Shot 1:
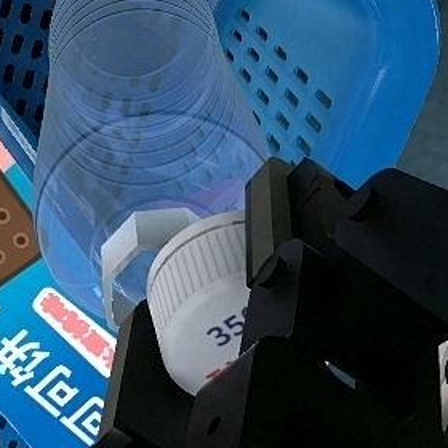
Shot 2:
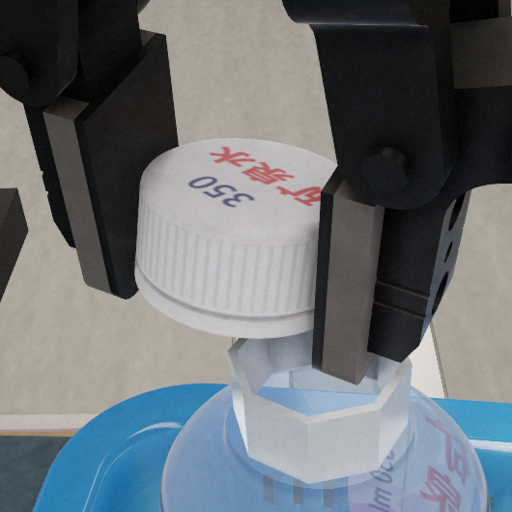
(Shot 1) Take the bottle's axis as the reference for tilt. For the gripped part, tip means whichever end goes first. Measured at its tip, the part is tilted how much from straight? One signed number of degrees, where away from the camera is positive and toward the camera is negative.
-11.3°

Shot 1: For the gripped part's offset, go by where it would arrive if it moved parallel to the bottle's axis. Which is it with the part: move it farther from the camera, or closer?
Move it farther from the camera, 7 mm.

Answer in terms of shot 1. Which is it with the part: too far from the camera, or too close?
Too close to the camera, 7 mm.

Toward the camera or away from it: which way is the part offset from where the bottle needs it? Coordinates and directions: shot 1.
Toward

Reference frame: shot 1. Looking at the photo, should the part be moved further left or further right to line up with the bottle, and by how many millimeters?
Further left, 13 mm

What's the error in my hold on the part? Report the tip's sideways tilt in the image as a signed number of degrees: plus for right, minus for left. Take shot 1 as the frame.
-3.8°

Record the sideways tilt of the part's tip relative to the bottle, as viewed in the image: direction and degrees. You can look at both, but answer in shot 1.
Left, 3.8°
